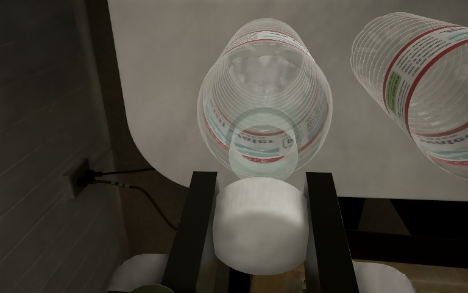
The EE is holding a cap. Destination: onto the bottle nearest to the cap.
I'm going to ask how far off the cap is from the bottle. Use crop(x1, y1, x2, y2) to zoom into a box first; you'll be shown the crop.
crop(170, 70, 390, 290)
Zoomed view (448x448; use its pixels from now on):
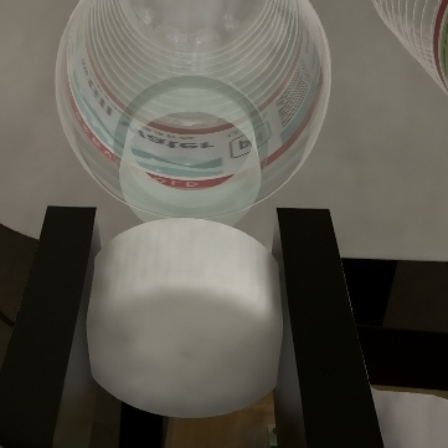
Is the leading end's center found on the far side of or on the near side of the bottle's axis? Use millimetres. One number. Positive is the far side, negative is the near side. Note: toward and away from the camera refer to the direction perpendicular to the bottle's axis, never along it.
5.2
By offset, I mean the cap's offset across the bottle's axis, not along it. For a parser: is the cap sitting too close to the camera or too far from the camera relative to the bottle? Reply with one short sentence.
It is too far from the camera.
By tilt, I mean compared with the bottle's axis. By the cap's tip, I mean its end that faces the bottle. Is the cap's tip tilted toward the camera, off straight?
Yes.
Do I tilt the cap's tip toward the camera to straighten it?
No.
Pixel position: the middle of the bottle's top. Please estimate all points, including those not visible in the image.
(190, 150)
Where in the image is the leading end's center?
(185, 293)
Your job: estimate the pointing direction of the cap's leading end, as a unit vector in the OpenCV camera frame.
[0.08, -0.58, 0.81]
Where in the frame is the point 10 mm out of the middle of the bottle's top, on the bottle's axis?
(189, 174)
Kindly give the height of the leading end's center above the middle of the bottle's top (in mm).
36.5 mm
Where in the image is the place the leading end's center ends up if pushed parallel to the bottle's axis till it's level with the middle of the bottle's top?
(188, 175)
